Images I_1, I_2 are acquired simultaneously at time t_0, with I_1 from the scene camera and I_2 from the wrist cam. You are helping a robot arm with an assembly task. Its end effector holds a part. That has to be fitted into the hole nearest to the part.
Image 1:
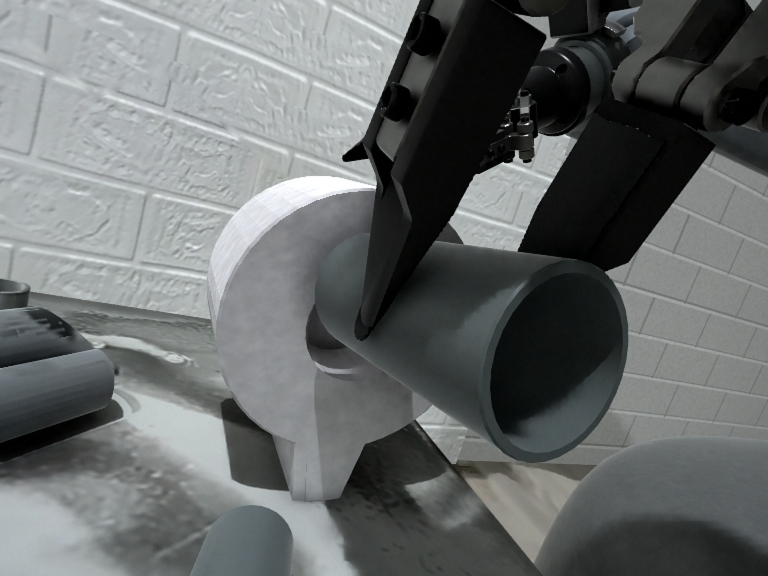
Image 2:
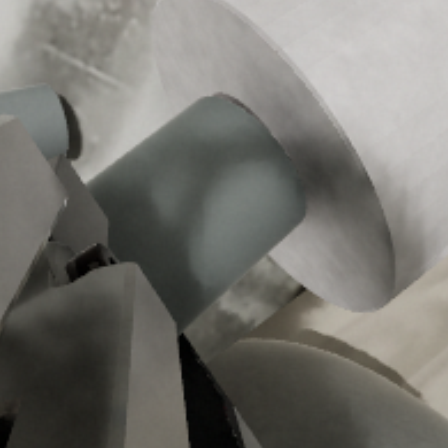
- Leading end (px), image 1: (369, 290)
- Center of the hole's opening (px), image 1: (362, 328)
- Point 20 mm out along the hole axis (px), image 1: (388, 355)
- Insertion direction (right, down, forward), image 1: [-0.39, -0.28, 0.88]
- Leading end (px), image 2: (246, 163)
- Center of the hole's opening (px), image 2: (254, 159)
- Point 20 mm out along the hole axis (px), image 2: (183, 207)
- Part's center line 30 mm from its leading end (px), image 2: (134, 255)
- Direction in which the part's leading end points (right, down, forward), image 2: [0.73, -0.58, 0.37]
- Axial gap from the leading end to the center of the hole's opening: 7.0 mm
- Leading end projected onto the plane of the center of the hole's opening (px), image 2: (272, 145)
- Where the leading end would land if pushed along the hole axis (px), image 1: (360, 283)
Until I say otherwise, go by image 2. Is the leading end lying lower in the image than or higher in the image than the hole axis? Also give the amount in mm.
Higher, 0.4 mm
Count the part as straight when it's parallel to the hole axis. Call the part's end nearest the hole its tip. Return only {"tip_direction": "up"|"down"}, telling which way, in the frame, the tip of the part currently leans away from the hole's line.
{"tip_direction": "up"}
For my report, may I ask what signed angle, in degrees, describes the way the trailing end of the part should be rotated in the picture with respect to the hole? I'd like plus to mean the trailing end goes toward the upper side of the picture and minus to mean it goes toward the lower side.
+5°
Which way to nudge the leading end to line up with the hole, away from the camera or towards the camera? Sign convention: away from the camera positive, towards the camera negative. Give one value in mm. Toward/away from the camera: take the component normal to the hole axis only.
14.4
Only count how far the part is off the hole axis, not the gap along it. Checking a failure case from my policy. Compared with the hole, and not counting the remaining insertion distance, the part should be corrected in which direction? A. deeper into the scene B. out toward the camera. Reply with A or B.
A
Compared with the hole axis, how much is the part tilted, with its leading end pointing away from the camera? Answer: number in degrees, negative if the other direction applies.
6
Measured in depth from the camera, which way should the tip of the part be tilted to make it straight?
Toward the camera
